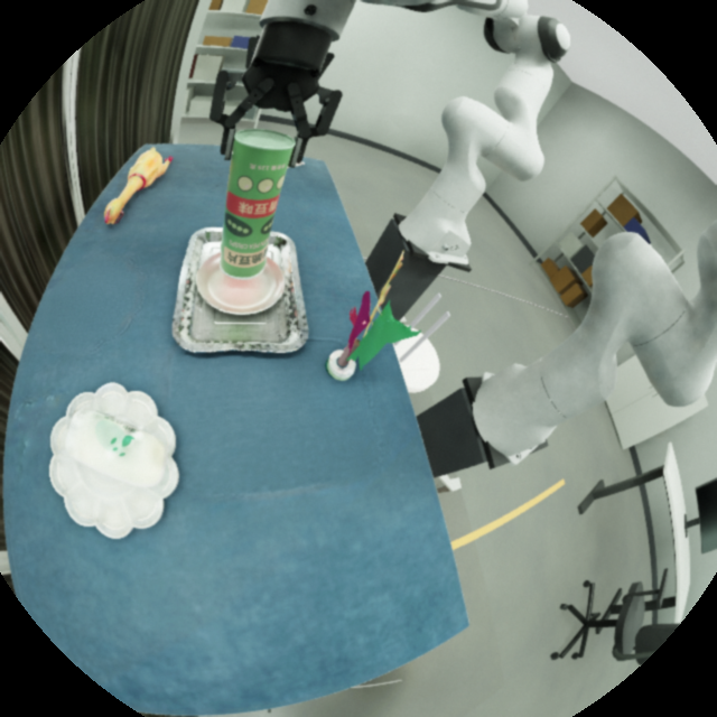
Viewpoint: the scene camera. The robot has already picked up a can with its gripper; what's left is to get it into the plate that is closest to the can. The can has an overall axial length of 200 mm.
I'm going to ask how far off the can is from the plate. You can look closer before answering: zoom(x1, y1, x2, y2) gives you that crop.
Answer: zoom(110, 130, 380, 400)
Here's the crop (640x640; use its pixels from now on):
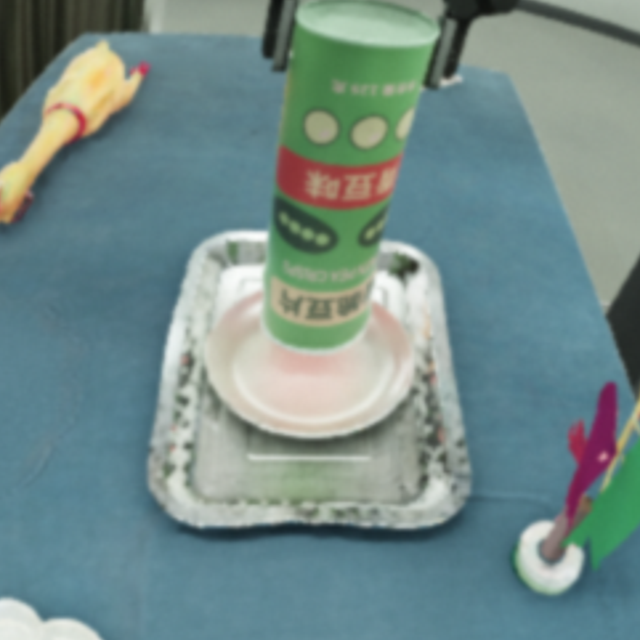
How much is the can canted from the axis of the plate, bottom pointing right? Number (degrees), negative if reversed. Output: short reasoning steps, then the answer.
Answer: Bottom at (314, 318)
50 mm back along its center line: (322, 257)
If it were straight, that would be at (323, 257)
The difference has a component of 1.9 px left
At about 1.64 px/mm, that's 1.9 / 1.64 = 1.2 mm
Its top leans asin(1.2 / 50) = 1° that way, so its bottom points right
Answer: 1
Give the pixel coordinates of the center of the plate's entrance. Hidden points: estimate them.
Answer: (311, 350)
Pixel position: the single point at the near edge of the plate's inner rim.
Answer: (301, 432)
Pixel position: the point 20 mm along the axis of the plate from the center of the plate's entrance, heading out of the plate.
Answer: (314, 327)
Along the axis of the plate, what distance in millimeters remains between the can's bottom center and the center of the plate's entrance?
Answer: 11.5 mm
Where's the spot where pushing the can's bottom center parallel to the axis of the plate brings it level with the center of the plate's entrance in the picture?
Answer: (312, 330)
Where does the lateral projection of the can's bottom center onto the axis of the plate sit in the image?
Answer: (313, 337)
